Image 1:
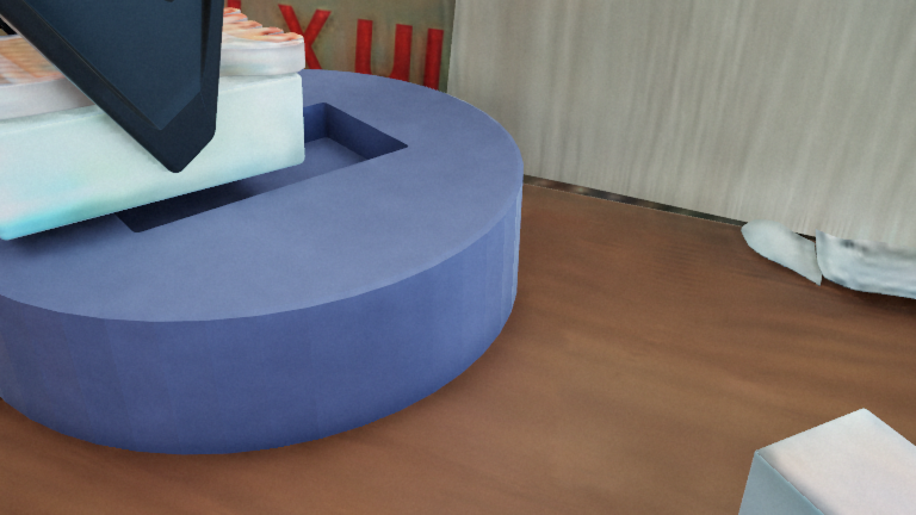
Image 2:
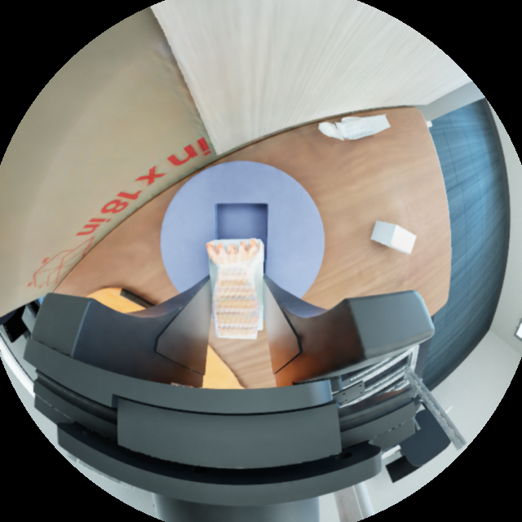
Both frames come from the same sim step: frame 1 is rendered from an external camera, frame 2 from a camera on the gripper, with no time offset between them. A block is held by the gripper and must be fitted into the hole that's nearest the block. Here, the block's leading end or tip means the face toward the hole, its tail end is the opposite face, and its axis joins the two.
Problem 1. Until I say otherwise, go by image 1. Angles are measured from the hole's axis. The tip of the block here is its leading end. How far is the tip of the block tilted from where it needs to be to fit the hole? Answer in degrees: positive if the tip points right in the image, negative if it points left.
-3°

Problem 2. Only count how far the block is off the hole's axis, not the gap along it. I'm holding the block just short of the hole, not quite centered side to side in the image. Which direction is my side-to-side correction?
Rightward.

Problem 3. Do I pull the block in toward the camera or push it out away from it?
Push it out away from the camera, 6.5 mm.
